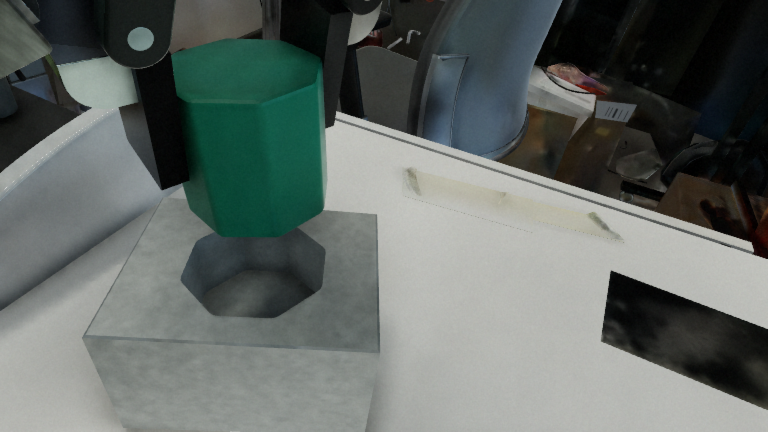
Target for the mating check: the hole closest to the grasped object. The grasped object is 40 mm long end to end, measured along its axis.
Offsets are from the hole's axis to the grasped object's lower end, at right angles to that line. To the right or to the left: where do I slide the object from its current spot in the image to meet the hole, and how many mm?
To the left, 2.7 mm

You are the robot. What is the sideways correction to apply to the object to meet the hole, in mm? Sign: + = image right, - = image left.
-2.7 mm

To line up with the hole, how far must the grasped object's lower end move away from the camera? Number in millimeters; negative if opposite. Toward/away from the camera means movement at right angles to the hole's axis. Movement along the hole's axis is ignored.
-12.4

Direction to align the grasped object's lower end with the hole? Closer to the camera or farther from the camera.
closer

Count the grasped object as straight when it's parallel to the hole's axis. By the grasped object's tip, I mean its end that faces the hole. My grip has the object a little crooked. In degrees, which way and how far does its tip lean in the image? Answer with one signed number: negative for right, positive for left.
-4.8°

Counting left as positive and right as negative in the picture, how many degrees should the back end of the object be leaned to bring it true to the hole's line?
-4.8°

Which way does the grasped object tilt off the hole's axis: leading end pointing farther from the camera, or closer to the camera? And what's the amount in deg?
farther, 0.5°
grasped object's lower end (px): (261, 195)
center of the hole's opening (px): (256, 263)
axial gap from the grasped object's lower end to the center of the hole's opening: 16.4 mm
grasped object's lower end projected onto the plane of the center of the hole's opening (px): (263, 235)
